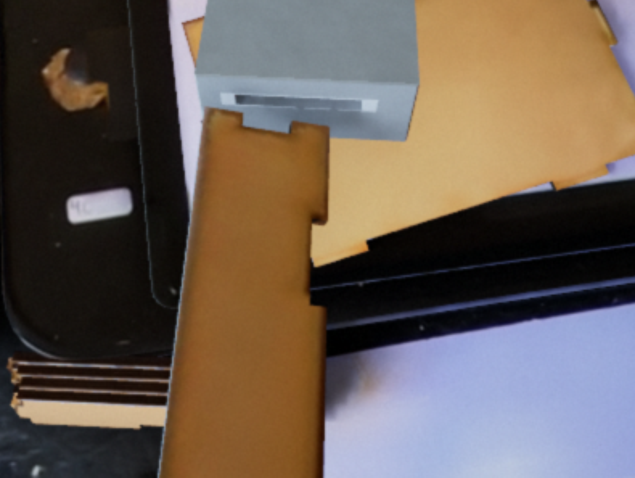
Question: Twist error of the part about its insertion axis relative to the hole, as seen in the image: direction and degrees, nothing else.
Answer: clockwise 13.8°

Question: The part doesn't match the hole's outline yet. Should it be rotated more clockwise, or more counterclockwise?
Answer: It should be rotated more counterclockwise.

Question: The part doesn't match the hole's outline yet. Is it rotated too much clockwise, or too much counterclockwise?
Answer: It's rotated too much clockwise.

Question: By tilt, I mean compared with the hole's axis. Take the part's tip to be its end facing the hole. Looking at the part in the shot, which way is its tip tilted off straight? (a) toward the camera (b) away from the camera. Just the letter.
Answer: a

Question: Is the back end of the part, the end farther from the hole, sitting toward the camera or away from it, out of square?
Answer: Away from it

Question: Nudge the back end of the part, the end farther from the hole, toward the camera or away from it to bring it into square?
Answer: Toward the camera

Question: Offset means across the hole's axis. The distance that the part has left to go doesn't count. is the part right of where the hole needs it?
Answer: no

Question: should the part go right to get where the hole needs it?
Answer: yes
